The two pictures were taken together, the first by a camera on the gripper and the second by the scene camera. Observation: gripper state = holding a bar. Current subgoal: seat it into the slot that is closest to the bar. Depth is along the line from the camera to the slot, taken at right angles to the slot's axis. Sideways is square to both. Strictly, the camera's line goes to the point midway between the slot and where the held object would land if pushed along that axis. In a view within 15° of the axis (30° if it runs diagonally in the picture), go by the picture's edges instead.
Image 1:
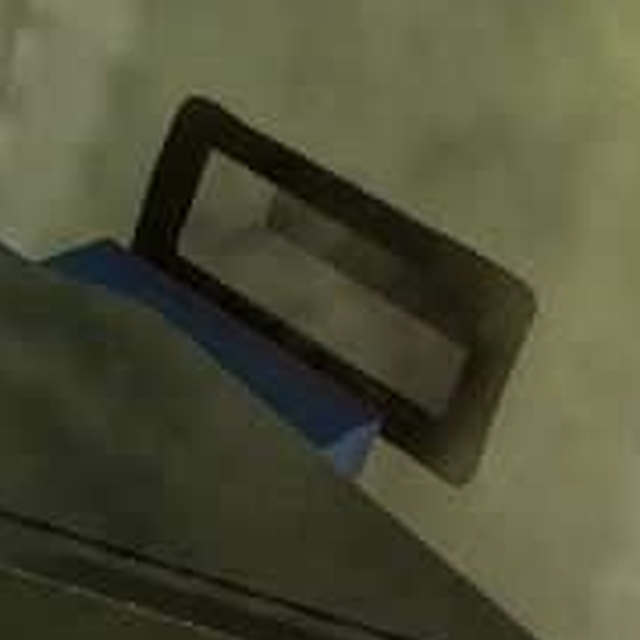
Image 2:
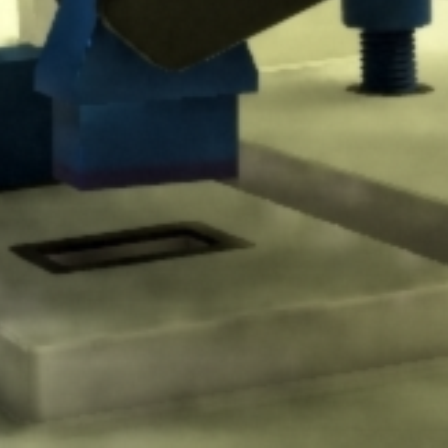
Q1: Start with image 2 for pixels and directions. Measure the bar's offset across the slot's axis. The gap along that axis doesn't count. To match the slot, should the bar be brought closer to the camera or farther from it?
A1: Farther

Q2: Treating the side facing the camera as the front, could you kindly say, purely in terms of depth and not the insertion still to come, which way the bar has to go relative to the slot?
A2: Toward the back

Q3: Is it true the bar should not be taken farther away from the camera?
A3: No

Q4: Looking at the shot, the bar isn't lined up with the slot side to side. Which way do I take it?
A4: Left

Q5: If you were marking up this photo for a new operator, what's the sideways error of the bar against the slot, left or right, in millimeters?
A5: Right, 2.2 mm

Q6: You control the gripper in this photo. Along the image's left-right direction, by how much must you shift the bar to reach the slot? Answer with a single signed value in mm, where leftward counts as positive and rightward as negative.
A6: +2.2 mm

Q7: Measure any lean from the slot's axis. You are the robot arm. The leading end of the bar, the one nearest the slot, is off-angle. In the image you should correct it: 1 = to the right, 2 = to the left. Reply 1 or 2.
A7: 1
